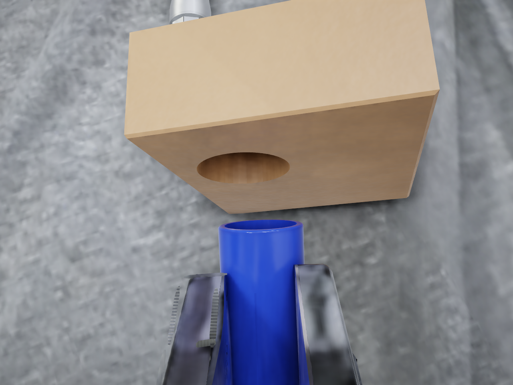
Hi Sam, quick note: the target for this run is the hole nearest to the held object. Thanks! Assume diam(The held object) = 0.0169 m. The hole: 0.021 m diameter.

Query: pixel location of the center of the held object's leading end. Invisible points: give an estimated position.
(260, 224)
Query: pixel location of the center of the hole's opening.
(243, 169)
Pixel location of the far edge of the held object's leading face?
(259, 219)
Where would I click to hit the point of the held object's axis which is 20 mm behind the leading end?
(264, 322)
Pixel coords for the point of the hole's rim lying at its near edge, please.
(242, 152)
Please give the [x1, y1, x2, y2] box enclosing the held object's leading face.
[218, 219, 303, 230]
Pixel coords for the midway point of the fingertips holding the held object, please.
(264, 313)
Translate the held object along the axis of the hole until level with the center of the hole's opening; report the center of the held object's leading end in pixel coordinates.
(258, 155)
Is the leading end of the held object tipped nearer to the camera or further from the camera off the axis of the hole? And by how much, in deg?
20° nearer
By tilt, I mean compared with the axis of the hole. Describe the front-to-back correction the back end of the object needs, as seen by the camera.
Leaning toward the camera
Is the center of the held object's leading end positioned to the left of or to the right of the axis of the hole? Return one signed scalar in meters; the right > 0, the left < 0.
0.003
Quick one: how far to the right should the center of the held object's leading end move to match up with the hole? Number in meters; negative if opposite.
-0.003
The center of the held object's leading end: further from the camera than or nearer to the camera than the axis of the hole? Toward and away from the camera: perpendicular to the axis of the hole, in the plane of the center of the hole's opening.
nearer
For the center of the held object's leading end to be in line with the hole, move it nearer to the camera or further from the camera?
further
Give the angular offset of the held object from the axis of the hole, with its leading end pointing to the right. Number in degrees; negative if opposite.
0
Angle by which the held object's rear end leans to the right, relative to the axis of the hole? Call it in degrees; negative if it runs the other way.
0
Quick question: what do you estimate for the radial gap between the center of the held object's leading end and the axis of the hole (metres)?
0.009
